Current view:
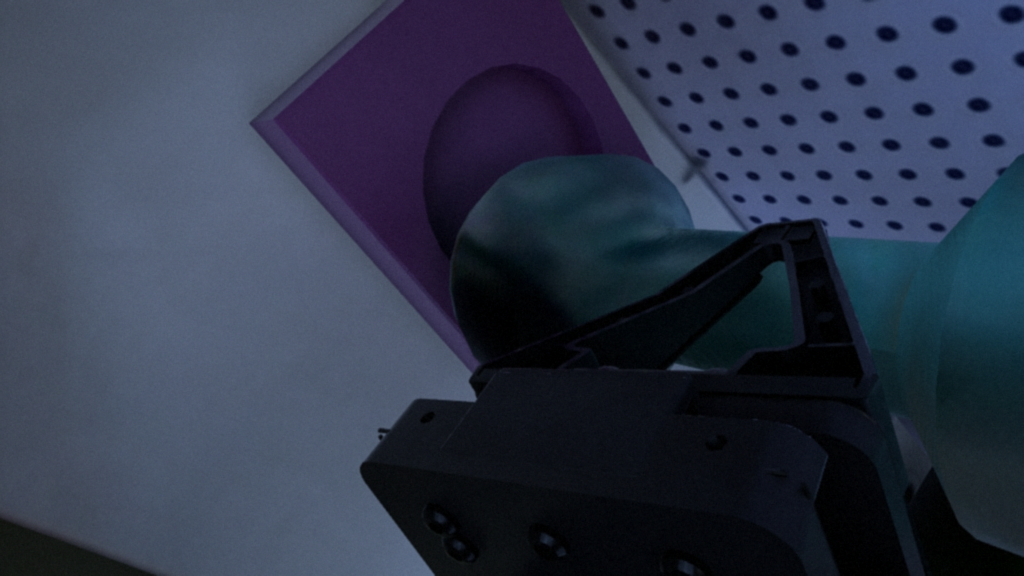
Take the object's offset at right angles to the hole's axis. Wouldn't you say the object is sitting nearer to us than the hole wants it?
Yes
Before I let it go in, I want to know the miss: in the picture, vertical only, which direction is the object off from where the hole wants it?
Down
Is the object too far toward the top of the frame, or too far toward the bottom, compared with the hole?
Too far toward the bottom
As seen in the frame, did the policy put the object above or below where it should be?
Below
